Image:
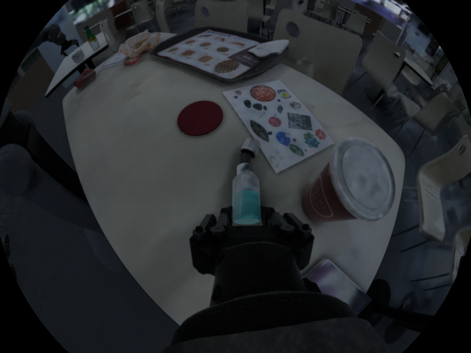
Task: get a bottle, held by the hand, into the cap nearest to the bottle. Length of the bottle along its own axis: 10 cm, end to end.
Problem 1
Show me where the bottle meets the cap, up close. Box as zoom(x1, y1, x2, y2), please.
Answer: zoom(190, 120, 290, 220)
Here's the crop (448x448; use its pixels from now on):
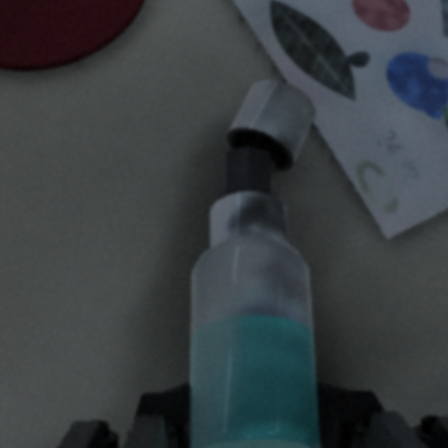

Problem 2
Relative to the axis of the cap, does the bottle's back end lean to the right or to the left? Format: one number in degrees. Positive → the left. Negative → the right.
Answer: -22

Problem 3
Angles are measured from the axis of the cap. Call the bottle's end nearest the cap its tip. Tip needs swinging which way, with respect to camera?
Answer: Toward the camera.

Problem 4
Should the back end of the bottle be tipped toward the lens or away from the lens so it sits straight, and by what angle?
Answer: Away from the lens, 13°
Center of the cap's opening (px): (259, 150)
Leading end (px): (246, 164)
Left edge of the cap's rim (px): (231, 136)
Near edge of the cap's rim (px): (266, 136)
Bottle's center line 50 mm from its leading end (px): (251, 295)
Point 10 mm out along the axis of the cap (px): (248, 173)
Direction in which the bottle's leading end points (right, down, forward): [0.00, -0.87, 0.49]
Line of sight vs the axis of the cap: 62°
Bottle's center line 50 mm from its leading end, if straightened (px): (184, 291)
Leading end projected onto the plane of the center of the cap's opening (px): (254, 148)
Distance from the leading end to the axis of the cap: 2.0 mm
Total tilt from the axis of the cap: 26°
